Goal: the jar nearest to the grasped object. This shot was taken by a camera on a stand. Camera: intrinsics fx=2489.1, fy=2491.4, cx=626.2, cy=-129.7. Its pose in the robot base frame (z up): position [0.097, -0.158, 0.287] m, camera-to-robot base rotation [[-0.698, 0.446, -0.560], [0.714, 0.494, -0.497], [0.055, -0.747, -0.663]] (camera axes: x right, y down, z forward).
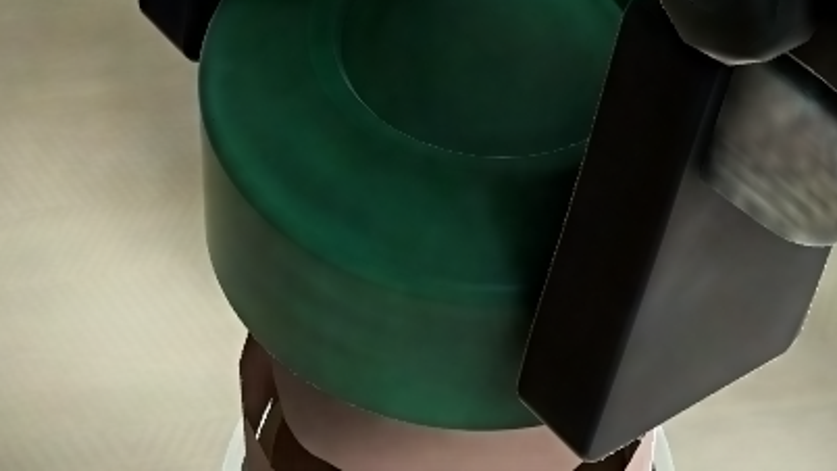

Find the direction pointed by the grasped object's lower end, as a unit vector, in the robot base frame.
[0.05, -0.04, -1.00]
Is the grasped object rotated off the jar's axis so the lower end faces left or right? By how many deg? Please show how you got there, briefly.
Lower end at (471, 215)
10 mm back along its center line: (481, 125)
If it were straight, that would be at (473, 126)
The difference has a component of 8.6 px right
At about 13.58 px/mm, that's 8.6 / 13.58 = 0.6 mm
Its back end leans asin(0.6 / 10) = 3° that way, so its lower end points left
Final answer: left, 3 degrees
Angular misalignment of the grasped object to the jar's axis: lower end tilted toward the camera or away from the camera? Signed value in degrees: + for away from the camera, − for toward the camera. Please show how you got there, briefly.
If it were straight, the grasped object would be seen about 40° from end-on
It's seen about 41° from end-on
Its back end leans 41 - 40 = 1° away from the camera, so its lower end points toward the camera
Final answer: -1
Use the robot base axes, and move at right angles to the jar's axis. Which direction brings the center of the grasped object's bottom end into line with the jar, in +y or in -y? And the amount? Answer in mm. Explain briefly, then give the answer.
Move right ≈ -1.4 mm, along [-0.72, 0.69, 0.00]
Move away from the camera ≈ 4.8 mm, along [-0.69, -0.72, 0.00]
y: -1.4 × 0.69 + 4.8 × -0.72 = -4.4 mm
Final answer: -y, 4.4 mm
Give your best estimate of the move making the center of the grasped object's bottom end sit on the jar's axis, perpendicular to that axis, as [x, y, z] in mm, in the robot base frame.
[-2.3, -4.4, 0.0]
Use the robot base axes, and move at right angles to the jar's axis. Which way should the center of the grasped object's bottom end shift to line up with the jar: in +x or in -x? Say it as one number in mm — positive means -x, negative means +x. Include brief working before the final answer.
Move right ≈ -1.4 mm, along [-0.72, 0.69, 0.00]
Move away from the camera ≈ 4.8 mm, along [-0.69, -0.72, 0.00]
x: -1.4 × -0.72 + 4.8 × -0.69 = -2.3 mm
Final answer: 2.3
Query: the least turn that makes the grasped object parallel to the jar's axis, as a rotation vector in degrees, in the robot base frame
[2, 3, 0]
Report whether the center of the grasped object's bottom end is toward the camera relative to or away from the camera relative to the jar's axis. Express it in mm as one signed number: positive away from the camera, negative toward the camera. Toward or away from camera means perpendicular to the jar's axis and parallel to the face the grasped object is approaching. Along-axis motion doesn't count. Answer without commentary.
-4.8
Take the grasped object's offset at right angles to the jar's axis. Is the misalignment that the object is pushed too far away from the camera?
No
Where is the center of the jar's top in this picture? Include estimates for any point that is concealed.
(451, 358)
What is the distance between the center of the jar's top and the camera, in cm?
21.4 cm
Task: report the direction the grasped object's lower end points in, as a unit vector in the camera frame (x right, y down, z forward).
[-0.12, 0.75, 0.65]
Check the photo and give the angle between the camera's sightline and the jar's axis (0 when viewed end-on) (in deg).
37 degrees
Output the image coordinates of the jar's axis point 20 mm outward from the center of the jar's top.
(453, 201)
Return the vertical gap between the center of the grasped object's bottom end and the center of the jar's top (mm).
24.0 mm
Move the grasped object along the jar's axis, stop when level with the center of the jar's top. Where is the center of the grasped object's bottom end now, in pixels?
(467, 405)
